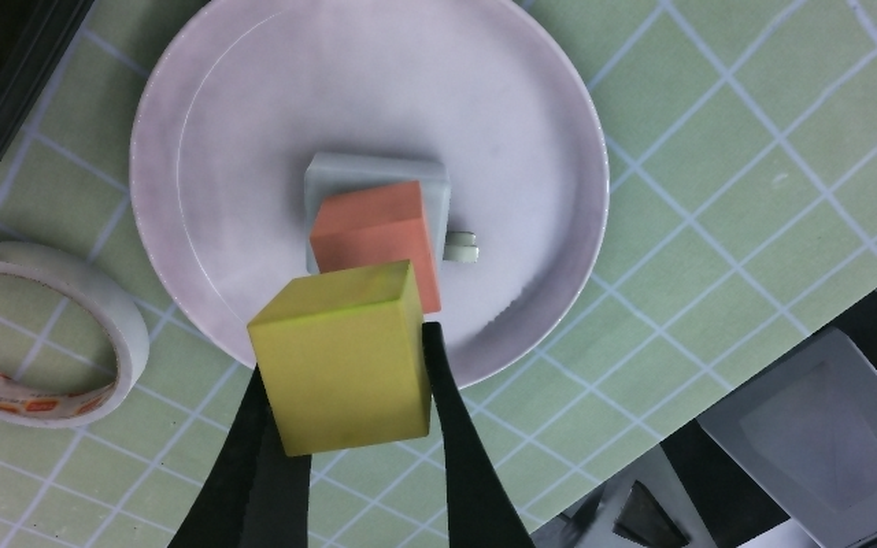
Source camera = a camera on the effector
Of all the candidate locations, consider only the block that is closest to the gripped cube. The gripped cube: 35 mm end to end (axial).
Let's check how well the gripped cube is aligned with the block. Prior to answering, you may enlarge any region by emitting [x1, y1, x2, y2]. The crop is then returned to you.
[190, 158, 580, 548]
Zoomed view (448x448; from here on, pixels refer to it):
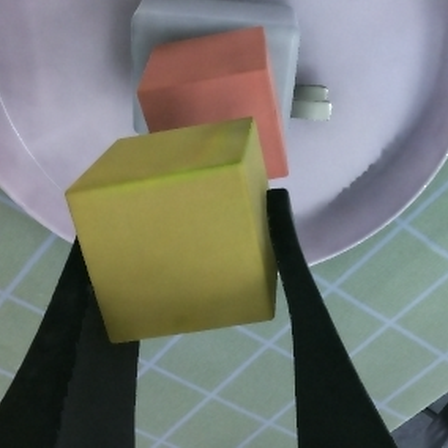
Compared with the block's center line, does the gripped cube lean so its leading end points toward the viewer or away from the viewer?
away
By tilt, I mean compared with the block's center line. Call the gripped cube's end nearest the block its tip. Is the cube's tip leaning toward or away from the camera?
It's leaning away from the camera.
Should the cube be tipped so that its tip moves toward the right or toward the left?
Its tip should move toward the left.
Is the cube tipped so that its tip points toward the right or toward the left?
Its tip points toward the right.
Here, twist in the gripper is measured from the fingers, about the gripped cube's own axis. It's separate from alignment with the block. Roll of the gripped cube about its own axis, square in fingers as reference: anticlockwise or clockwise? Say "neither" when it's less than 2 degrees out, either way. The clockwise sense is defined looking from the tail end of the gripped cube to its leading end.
anticlockwise
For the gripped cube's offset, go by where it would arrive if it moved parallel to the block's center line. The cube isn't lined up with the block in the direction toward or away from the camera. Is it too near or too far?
Too far
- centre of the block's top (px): [216, 136]
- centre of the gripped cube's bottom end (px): [200, 191]
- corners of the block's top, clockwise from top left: [134, 91], [267, 67], [290, 177], [170, 198]
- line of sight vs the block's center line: 29 degrees
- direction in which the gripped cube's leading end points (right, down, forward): [0.02, -0.28, 0.96]
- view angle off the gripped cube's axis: 23 degrees
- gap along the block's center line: 21.6 mm
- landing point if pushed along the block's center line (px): [206, 147]
